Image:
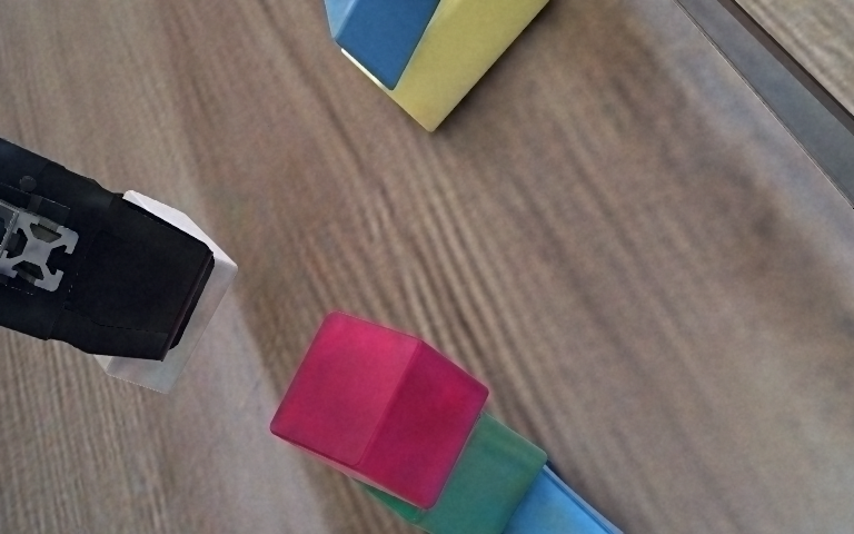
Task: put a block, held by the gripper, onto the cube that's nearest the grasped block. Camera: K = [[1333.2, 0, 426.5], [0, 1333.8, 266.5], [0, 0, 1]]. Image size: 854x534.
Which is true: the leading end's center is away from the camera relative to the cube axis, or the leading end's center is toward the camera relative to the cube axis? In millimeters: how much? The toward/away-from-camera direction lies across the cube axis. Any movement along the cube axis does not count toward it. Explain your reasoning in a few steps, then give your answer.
Leading end at (179, 301), cube at (340, 385)
Gap along the axis ≈ 34.4 mm
Pushed straight on, it lands at (287, 364)
Its miss has a component of 56.0 px away from the camera
Scale that way ≈ 3.19 px/mm
Offset = 56.0 / 3.19 = 17.6 mm
Answer: away, 17.6 mm
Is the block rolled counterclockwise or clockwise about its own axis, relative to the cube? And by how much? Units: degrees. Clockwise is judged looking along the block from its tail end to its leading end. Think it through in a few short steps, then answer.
Across its leading end, its midline runs from (145, 363) to (213, 239)
Matched to the cube, that would run from (152, 369) to (205, 234)
So it's rolled about 15° clockwise
Answer: clockwise, 15 degrees
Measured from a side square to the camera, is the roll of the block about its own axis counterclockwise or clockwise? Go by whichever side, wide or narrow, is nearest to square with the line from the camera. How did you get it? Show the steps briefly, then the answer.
Across its leading end, its midline runs from (145, 363) to (213, 239)
Square to the camera, that would run from (152, 369) to (205, 234)
So it's rolled about 15° clockwise
Answer: clockwise
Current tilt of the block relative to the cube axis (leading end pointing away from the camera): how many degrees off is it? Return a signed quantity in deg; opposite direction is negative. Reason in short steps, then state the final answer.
Leading end at (179, 301)
10 mm back along its center line: (137, 285)
If it were straight, that would be at (143, 281)
The difference has a component of 4.1 px away from the camera
At about 2.97 px/mm, that's 4.1 / 2.97 = 1.4 mm
Its tail end leans asin(1.4 / 10) = 8° that way, so its leading end points toward the camera
Answer: -8
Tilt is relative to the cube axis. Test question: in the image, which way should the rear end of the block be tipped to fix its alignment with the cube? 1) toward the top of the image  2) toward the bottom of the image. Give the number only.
1
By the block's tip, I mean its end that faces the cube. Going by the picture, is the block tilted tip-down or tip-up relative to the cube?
tip-up
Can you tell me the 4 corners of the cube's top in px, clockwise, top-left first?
(327, 305), (420, 338), (354, 472), (264, 429)
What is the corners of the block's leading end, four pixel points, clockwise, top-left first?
(186, 212), (242, 268), (171, 397), (121, 331)
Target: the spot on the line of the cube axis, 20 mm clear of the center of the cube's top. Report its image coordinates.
(279, 349)
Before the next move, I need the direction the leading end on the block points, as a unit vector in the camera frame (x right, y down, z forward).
[0.72, 0.33, 0.61]
